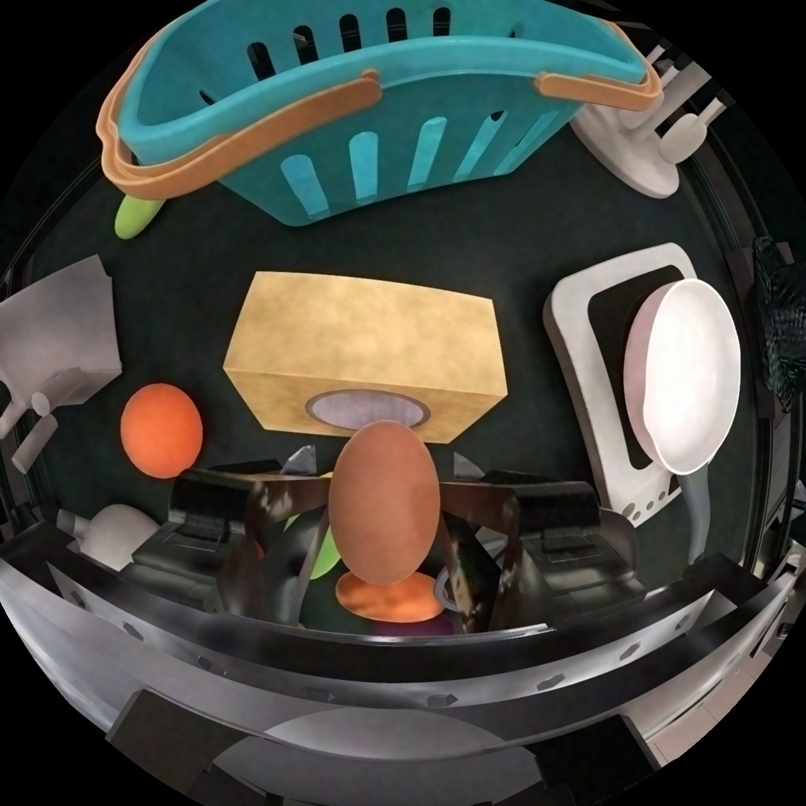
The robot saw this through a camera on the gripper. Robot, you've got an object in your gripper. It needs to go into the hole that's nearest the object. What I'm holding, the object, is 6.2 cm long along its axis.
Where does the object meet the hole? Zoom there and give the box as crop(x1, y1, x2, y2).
crop(250, 280, 560, 590)
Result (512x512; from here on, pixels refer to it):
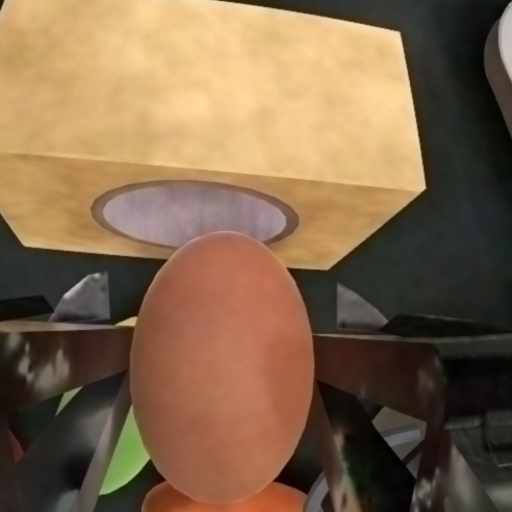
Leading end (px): (227, 235)
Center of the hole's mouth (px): (194, 222)
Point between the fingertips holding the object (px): (227, 365)
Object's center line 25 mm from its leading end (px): (223, 338)
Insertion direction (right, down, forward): [0.01, -0.92, 0.39]
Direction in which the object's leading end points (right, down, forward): [0.02, -0.90, 0.44]
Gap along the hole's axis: 3 mm
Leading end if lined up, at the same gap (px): (193, 233)
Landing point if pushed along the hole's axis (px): (228, 224)

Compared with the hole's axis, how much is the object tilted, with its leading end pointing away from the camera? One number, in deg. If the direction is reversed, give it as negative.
3

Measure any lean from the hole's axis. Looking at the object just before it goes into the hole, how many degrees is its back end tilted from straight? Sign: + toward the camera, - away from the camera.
+3°

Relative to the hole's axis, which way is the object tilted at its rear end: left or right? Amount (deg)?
Left, 1°

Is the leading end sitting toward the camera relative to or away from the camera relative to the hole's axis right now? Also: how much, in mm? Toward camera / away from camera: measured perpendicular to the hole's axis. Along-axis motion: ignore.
0 mm

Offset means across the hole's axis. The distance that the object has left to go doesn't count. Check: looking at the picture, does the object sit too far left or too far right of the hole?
Too far right

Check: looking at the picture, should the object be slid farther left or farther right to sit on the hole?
Farther left
